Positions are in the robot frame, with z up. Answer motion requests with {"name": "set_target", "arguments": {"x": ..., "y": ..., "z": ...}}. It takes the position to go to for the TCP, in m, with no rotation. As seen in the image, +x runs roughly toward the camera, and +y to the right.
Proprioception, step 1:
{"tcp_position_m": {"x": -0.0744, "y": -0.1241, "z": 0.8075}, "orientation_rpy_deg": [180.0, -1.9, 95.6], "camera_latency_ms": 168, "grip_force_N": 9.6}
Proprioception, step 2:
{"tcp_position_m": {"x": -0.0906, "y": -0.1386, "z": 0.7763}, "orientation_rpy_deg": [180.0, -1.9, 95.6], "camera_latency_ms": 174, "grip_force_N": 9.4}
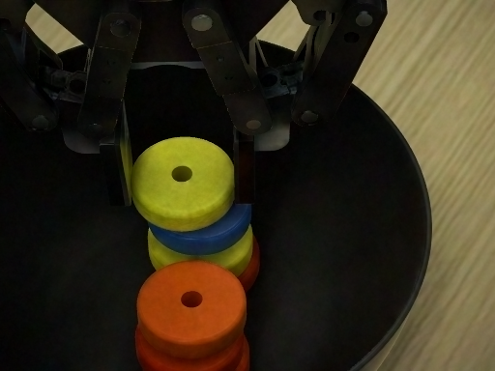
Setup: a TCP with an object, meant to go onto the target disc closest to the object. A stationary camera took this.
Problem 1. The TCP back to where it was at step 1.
{"name": "set_target", "arguments": {"x": -0.0744, "y": -0.1241, "z": 0.8075}}
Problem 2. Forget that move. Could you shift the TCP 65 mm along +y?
{"name": "set_target", "arguments": {"x": -0.0906, "y": -0.0736, "z": 0.7763}}
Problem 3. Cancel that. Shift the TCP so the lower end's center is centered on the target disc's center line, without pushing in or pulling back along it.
{"name": "set_target", "arguments": {"x": -0.0897, "y": -0.1333, "z": 0.7763}}
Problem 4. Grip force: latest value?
9.4 N
